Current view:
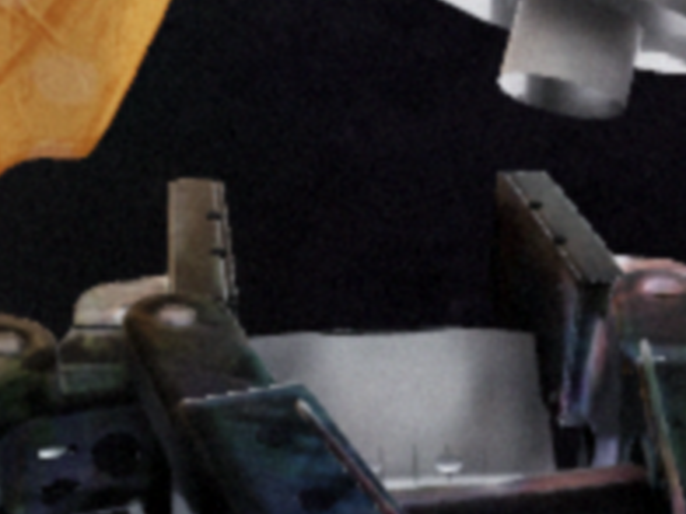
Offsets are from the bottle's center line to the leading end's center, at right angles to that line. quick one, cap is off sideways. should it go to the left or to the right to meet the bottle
to the right
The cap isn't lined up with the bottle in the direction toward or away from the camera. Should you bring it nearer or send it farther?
Nearer
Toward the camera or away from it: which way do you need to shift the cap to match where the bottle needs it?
Toward
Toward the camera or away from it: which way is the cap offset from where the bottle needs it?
Away
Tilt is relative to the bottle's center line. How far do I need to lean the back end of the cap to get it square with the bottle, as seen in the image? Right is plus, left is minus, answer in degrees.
-21°
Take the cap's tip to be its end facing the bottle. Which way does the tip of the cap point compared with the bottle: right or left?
Left
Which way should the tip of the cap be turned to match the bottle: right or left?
Right
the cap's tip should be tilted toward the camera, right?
yes
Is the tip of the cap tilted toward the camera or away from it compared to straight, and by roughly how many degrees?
Away from the camera, 15°
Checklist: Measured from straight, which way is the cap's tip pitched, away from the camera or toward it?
The tip is pitched 15° away from the camera.
